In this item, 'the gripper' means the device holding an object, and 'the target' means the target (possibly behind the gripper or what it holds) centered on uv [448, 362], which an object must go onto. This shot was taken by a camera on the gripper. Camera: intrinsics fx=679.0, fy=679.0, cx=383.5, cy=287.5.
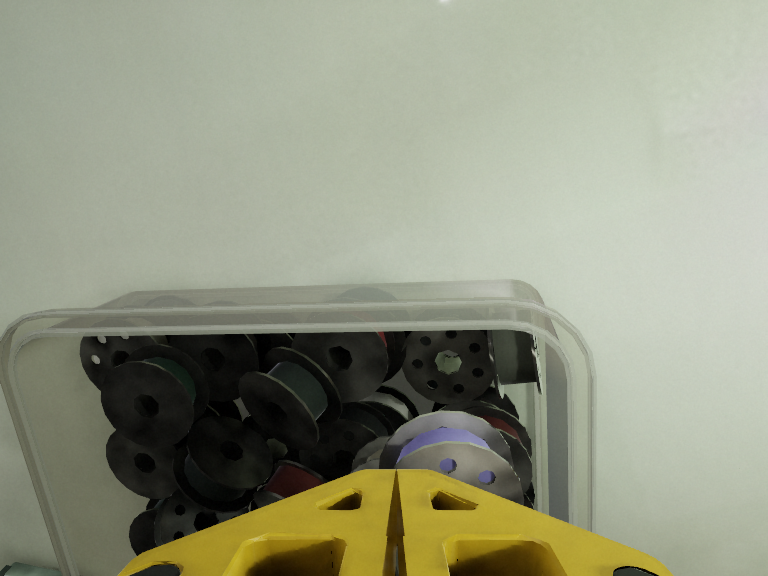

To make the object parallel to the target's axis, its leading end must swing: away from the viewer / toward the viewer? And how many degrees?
Toward, 2°
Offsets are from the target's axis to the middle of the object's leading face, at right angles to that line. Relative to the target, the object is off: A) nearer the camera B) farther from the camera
A
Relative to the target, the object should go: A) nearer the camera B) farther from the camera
B
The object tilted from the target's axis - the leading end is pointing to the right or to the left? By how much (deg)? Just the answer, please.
Left, 11°
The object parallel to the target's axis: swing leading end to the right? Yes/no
Yes
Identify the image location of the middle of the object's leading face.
[445, 469]
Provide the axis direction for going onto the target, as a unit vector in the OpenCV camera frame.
[0.19, -0.34, 0.92]
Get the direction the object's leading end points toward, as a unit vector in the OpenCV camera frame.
[-0.01, -0.35, 0.94]
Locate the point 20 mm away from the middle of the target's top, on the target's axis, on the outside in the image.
[437, 408]
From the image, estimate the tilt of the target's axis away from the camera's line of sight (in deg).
27°
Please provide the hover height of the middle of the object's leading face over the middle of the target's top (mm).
43.6 mm
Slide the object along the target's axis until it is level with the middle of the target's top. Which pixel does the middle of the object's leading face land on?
[466, 349]
